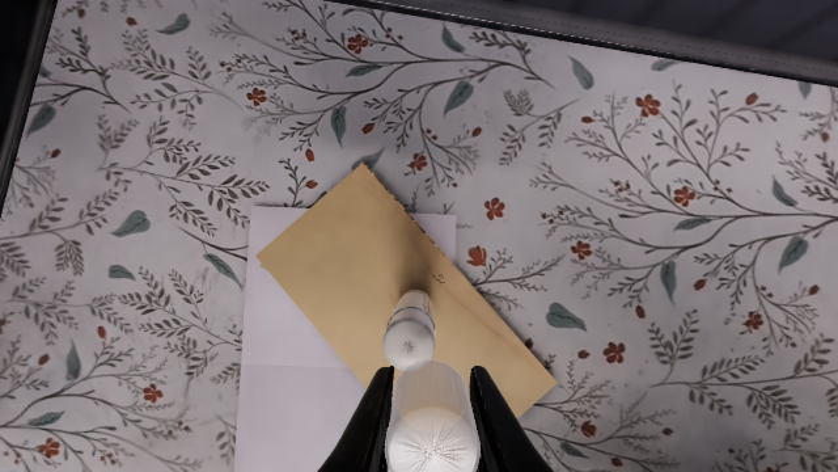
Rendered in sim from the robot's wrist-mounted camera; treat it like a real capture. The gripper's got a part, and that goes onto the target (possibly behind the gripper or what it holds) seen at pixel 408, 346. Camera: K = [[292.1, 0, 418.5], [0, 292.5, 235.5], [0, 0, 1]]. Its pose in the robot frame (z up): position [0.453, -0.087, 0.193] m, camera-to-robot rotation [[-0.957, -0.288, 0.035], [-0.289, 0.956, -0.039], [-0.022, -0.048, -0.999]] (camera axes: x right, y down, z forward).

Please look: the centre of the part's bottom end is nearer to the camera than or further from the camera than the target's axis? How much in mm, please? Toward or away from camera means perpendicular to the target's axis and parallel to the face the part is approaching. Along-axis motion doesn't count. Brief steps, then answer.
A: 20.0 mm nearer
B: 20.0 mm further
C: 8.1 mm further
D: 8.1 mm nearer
Leading end at (430, 396), target at (408, 346)
Gap along the axis ≈ 24.5 mm
Pushed straight on, it lands at (429, 367)
Its miss has a component of 19.1 px further from the camera
Scale that way ≈ 2.37 px/mm
Offset = 19.1 / 2.37 = 8.1 mm
Final answer: C
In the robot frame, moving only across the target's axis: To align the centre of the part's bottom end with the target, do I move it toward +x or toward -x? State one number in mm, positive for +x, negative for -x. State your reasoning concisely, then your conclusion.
Move to the right ≈ -9.7 mm, along [-0.97, -0.23, 0.00]
Move further from the camera ≈ -8.1 mm, along [-0.23, 0.97, 0.00]
x: -9.7 × -0.97 + -8.1 × -0.23 = 11.3 mm
Final answer: 11.3
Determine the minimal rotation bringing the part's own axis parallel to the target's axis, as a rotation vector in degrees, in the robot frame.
[5, 2, 0]
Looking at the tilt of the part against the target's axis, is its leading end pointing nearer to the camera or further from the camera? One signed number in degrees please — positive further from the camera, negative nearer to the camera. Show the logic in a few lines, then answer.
If it were straight, the part would be seen about 26° from end-on
It's seen about 31° from end-on
Its back end leans 31 - 26 = 5° further from the camera, so its leading end points nearer to the camera
Final answer: -5
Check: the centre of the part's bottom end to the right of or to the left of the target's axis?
right
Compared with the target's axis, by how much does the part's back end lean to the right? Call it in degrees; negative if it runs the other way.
1
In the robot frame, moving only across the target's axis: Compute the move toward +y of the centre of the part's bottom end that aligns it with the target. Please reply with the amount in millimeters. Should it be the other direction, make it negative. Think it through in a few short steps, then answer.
Move to the right ≈ -9.7 mm, along [-0.97, -0.23, 0.00]
Move further from the camera ≈ -8.1 mm, along [-0.23, 0.97, 0.00]
y: -9.7 × -0.23 + -8.1 × 0.97 = -5.6 mm
Final answer: -5.6
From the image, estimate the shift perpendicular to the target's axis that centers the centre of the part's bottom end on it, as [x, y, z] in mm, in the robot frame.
[11.3, -5.6, 0.0]
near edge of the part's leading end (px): (432, 359)
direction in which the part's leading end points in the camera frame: [0.02, -0.04, 1.00]
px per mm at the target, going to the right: 2.3
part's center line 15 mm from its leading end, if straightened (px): (431, 421)
